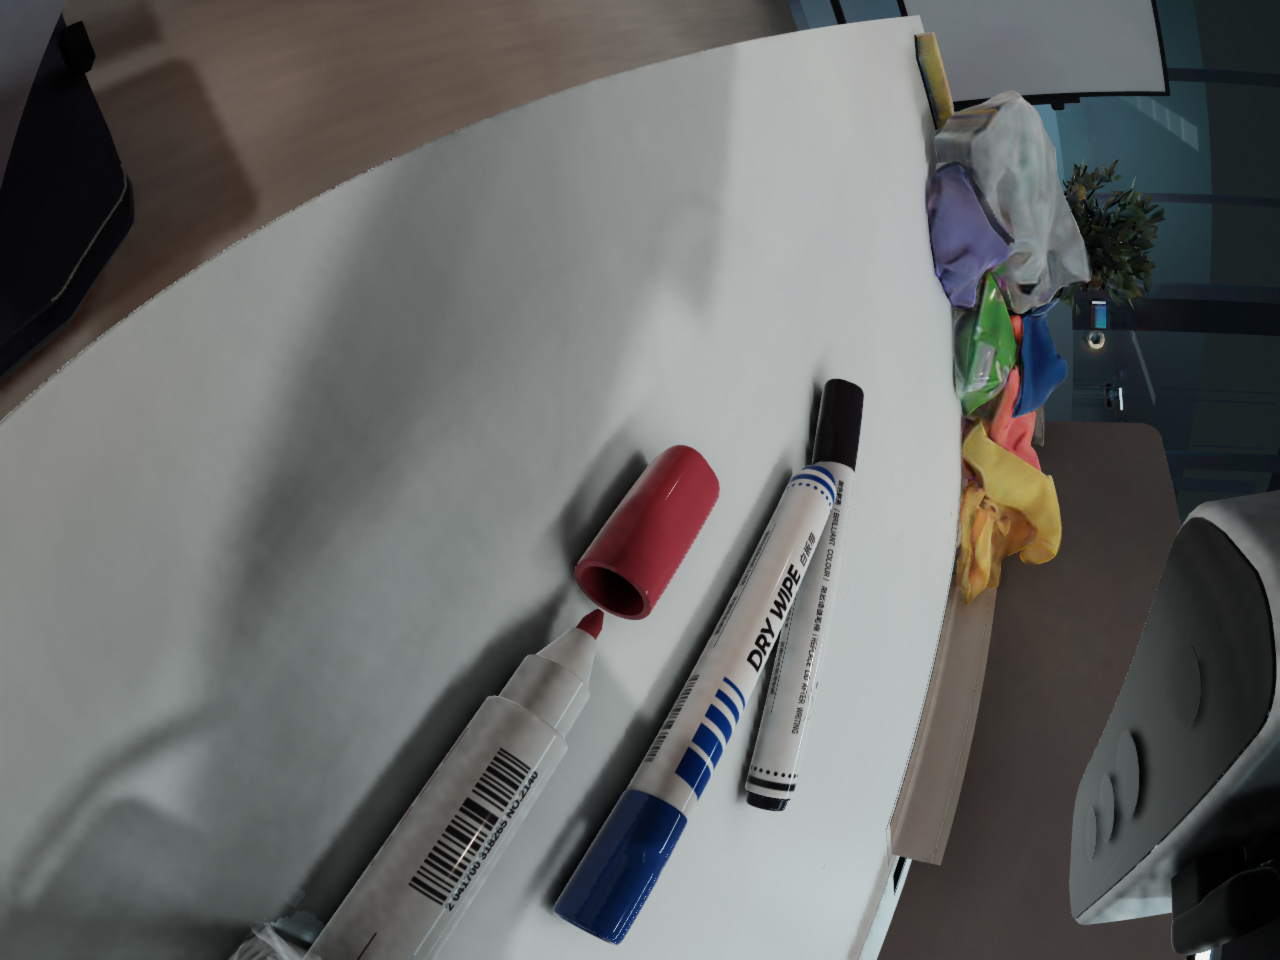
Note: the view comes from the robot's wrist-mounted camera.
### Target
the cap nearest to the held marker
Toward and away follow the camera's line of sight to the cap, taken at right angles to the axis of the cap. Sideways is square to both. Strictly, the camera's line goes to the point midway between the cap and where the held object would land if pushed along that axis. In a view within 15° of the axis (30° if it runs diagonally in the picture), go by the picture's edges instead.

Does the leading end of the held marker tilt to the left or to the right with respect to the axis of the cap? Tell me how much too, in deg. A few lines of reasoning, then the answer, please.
Leading end at (600, 610)
50 mm back along its center line: (432, 864)
If it were straight, that would be at (429, 861)
The difference has a component of 4.7 px to the right
At about 7.11 px/mm, that's 4.7 / 7.11 = 0.7 mm
Its rear end leans asin(0.7 / 50) = 1° that way, so its leading end points to the left
Answer: Left, 1°

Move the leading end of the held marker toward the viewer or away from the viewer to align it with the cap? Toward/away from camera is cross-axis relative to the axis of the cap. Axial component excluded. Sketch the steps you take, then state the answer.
Leading end at (600, 610), cap at (611, 591)
Gap along the axis ≈ 2.9 mm
Pushed straight in, it lands at (608, 598)
Its miss has a component of 7.0 px away from the viewer
Scale that way ≈ 2.81 px/mm
Offset = 7.0 / 2.81 = 2.5 mm
Answer: Toward

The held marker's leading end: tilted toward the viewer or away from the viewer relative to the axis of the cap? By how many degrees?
Toward, 1°
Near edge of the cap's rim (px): (621, 576)
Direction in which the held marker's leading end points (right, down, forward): [0.45, -0.64, 0.62]
